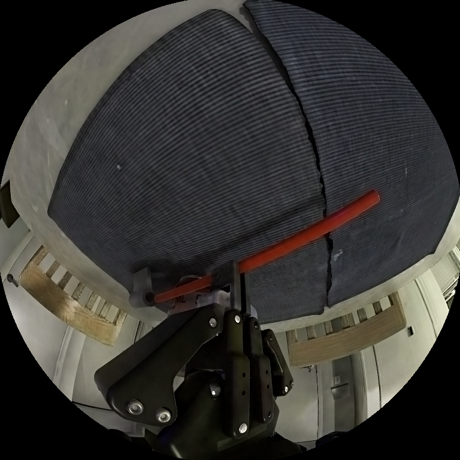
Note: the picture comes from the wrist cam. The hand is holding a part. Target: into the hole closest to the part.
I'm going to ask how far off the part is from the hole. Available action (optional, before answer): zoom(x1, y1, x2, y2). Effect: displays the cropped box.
zoom(120, 260, 220, 360)
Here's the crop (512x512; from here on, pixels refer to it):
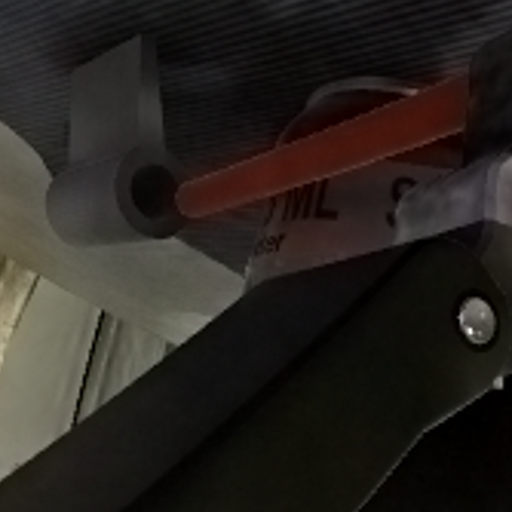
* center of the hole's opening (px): (155, 191)
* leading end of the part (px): (190, 200)
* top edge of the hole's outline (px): (147, 163)
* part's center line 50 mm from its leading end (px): (313, 158)
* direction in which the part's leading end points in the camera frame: [-0.78, 0.46, 0.43]
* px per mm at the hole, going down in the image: 4.1
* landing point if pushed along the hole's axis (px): (167, 205)
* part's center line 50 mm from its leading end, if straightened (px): (327, 168)

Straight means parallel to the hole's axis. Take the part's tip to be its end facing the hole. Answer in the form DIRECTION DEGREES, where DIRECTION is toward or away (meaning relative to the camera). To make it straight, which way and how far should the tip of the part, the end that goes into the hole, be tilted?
toward 3

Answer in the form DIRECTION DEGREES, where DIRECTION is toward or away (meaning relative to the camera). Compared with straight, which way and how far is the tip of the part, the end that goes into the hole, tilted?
away 3

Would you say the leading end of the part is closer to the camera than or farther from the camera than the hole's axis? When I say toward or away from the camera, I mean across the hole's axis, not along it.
farther

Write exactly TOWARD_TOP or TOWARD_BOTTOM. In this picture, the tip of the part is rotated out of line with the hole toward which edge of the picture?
TOWARD_BOTTOM
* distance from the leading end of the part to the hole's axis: 0.0045 m
